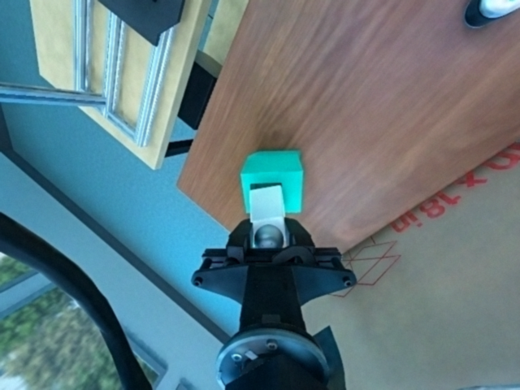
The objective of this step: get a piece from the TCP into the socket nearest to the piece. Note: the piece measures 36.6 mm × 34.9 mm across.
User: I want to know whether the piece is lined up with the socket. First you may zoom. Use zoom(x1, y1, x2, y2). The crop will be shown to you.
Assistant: zoom(200, 150, 300, 250)
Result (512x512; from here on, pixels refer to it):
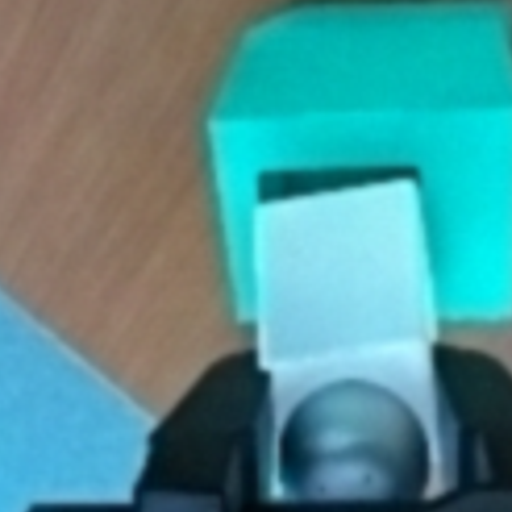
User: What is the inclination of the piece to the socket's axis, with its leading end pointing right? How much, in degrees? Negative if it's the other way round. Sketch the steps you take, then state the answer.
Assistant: Leading end at [346, 255]
50 mm back along its center line: [355, 399]
If it were straight, that would be at [335, 406]
The difference has a component of 19.1 px right
At about 5.52 px/mm, that's 19.1 / 5.52 = 3.5 mm
Its rear end leans asin(3.5 / 50) = 4° that way, so its leading end points left
So: -4
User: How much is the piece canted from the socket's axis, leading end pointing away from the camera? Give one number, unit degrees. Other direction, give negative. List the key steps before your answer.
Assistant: Leading end at [346, 255]
50 mm back along its center line: [355, 399]
If it were straight, that would be at [335, 406]
The difference has a component of 8.5 px toward the camera
At about 4.1 px/mm, that's 8.5 / 4.1 = 2.1 mm
Its rear end leans asin(2.1 / 50) = 2° that way, so its leading end points away from the camera
So: +2
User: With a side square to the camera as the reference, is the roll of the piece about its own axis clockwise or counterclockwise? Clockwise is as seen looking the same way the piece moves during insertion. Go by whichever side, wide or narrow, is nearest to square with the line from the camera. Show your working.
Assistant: Across its leading end, its midline runs from [269, 267] to [425, 242]
Square to the camera, that would run from [267, 259] to [426, 250]
So it's rolled about 7° counterclockwise
So: Counterclockwise
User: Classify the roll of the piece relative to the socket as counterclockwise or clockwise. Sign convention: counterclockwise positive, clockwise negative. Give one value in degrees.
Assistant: +7
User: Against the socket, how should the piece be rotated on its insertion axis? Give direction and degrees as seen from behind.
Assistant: Clockwise 7°
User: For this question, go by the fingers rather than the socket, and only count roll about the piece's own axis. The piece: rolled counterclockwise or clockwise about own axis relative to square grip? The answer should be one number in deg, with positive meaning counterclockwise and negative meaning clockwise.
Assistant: +8
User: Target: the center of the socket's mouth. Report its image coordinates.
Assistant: [342, 235]
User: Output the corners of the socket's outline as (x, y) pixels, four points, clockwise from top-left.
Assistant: [255, 170], [421, 165], [422, 295], [271, 298]
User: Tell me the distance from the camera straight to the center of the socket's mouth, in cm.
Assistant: 20.3 cm
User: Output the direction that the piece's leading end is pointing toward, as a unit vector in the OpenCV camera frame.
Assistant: [0.01, -0.49, 0.87]
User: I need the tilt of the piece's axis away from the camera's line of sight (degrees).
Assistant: 31
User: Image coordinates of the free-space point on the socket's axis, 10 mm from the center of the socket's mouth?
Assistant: [339, 258]
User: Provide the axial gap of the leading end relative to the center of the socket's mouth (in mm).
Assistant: 6.1
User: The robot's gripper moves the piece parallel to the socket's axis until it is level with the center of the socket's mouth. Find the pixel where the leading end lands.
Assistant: [347, 241]
